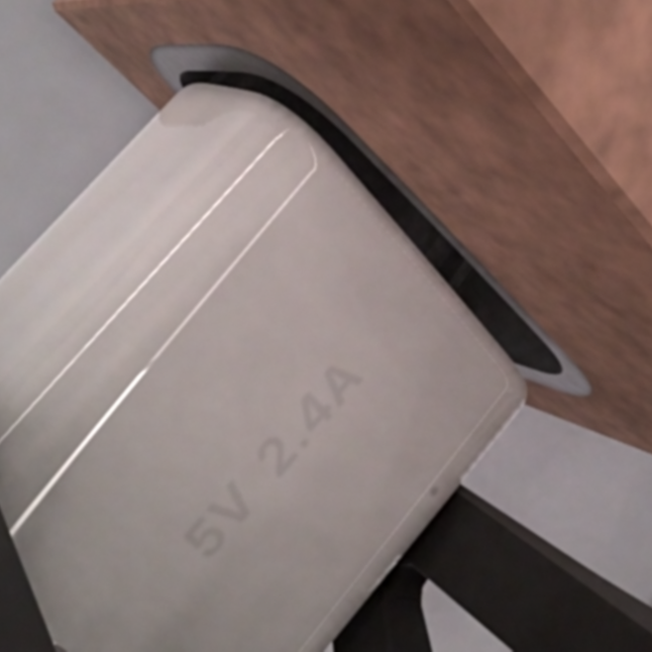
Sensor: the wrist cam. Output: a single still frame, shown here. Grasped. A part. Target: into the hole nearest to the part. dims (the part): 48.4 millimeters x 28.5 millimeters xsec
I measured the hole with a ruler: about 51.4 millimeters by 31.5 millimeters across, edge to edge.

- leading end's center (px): (366, 238)
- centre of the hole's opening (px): (372, 228)
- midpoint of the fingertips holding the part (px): (144, 420)
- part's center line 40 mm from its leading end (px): (113, 526)
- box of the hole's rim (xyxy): [182, 70, 562, 374]
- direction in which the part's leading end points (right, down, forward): [0.65, -0.74, 0.20]
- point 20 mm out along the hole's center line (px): (264, 373)
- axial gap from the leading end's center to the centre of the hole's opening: 2.0 mm
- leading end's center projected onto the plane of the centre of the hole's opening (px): (377, 223)
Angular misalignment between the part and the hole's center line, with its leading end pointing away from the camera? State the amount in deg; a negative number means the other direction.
-0.8
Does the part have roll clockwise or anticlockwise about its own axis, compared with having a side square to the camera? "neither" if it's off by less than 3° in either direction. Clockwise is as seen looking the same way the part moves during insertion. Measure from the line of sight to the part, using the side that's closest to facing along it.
clockwise
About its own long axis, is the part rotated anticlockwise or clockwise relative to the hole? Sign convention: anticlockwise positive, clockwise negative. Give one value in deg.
-0.7
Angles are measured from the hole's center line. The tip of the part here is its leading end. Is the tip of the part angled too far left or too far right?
Too far right
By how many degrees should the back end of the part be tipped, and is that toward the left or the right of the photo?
4.5°, toward the right.
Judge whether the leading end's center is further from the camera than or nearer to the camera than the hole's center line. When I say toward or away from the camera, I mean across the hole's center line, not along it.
nearer
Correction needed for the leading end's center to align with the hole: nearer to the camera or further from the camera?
further
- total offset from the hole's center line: 2.9 mm
